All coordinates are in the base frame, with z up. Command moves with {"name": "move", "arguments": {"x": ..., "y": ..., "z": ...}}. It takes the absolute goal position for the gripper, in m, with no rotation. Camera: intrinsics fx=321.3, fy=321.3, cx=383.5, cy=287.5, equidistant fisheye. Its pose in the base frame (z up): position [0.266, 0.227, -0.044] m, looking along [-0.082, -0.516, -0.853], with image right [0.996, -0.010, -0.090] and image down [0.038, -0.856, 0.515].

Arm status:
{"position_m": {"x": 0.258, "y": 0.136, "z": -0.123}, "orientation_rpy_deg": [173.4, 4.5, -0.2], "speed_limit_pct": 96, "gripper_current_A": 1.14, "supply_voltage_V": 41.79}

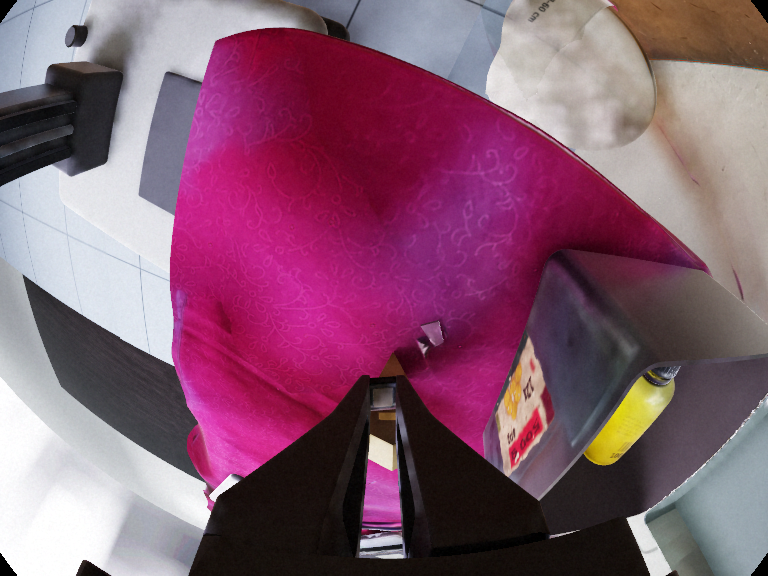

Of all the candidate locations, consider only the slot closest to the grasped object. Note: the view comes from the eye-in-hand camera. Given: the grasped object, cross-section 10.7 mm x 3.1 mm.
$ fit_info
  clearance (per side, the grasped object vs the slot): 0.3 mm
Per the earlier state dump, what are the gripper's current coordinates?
{"x": 0.258, "y": 0.136, "z": -0.123}
